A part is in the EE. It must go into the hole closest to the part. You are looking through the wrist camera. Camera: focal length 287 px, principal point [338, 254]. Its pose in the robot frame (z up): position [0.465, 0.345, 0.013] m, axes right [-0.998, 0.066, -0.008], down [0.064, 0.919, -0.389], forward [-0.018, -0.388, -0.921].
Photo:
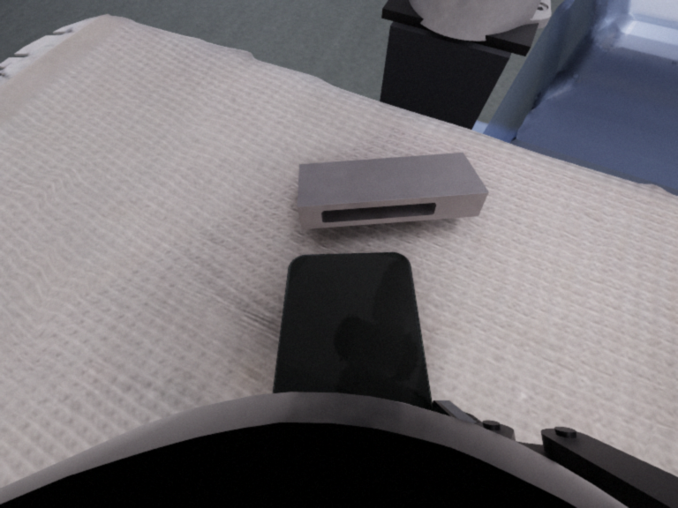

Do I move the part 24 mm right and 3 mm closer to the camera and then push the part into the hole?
No. Swing the part's rear end 5.1 degrees right and 6.5 degrees closer to the camera, pivoting on its leading end. Then make that move, and push it straight in.
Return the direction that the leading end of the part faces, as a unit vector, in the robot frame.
[-0.07, -0.98, -0.18]
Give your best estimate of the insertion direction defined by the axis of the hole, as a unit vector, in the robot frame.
[0.00, -0.95, -0.30]
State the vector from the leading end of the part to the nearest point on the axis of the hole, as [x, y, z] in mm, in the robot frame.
[-23.3, -2.2, 6.8]
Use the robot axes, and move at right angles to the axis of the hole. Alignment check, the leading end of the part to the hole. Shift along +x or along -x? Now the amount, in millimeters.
-x, 23 mm
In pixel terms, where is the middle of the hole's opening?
[378, 212]
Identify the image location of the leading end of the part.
[348, 255]
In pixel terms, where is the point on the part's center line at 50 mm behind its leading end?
[349, 332]
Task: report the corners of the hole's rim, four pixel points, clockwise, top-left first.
[321, 211], [436, 202], [433, 214], [322, 222]
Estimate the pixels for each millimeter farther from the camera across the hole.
1.1
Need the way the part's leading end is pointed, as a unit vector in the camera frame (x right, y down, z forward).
[0.01, -0.84, 0.55]
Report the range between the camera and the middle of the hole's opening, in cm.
20.3 cm
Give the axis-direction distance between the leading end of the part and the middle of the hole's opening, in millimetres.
30 mm
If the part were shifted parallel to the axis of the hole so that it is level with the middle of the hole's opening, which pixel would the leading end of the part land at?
[345, 222]
